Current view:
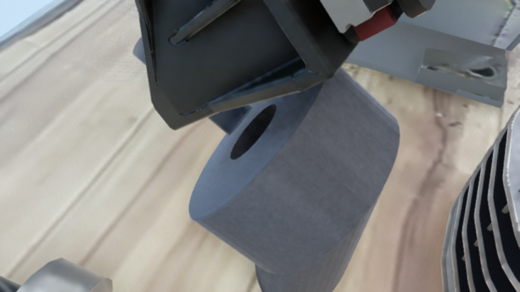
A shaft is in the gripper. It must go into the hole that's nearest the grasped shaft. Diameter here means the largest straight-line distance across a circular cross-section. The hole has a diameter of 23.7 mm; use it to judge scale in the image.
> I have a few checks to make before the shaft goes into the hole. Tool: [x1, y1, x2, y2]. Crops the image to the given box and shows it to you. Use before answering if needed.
[200, 80, 310, 190]
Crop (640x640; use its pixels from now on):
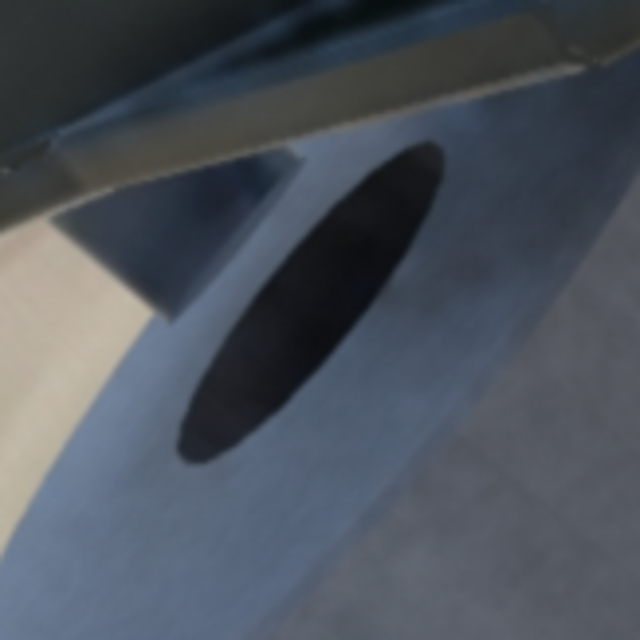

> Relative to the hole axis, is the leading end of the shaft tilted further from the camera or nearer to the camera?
Nearer

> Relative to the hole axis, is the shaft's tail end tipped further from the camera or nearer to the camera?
Further

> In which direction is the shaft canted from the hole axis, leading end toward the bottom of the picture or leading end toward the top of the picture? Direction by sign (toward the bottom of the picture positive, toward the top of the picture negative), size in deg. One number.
0.5

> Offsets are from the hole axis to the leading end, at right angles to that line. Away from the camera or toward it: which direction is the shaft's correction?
Toward the camera.

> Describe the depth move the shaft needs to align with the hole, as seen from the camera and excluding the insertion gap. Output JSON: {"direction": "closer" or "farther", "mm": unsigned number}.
{"direction": "closer", "mm": 5}
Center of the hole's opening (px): x=308, y=301
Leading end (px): x=237, y=241
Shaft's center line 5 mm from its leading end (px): x=172, y=187
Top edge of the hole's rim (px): x=437, y=140
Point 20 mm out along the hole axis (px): x=39, y=84
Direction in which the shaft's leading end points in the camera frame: [0.77, 0.64, 0.00]
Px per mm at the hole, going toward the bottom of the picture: 17.2
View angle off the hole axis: 76.4°
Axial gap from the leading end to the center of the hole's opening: 4 mm
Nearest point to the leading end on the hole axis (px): x=249, y=254
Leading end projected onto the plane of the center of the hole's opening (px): x=294, y=286
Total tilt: 15.6°
